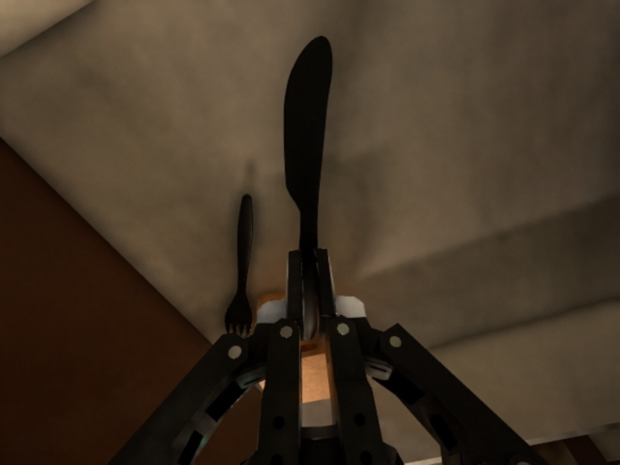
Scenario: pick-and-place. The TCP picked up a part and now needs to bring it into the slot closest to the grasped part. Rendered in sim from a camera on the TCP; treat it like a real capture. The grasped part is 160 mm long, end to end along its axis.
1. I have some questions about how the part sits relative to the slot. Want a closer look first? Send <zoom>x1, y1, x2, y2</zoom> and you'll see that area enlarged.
<zoom>250, 280, 350, 380</zoom>
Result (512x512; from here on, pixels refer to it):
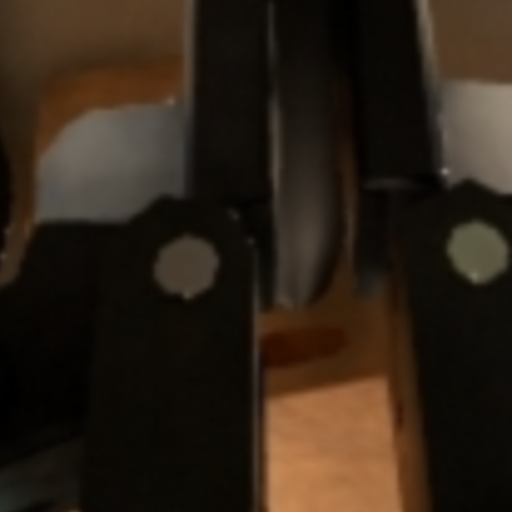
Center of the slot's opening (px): (286, 348)
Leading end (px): (296, 302)
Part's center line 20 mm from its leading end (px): (296, 195)
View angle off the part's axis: 36 degrees
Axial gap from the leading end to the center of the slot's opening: 3.6 mm
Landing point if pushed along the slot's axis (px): (303, 320)
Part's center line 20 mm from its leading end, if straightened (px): (258, 199)
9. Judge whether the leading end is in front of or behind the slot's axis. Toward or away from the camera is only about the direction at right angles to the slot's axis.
Behind
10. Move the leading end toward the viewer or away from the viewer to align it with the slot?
Toward
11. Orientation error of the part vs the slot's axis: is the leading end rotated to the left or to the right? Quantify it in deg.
12 degrees left
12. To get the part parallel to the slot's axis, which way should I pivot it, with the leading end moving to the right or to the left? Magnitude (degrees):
12 degrees right
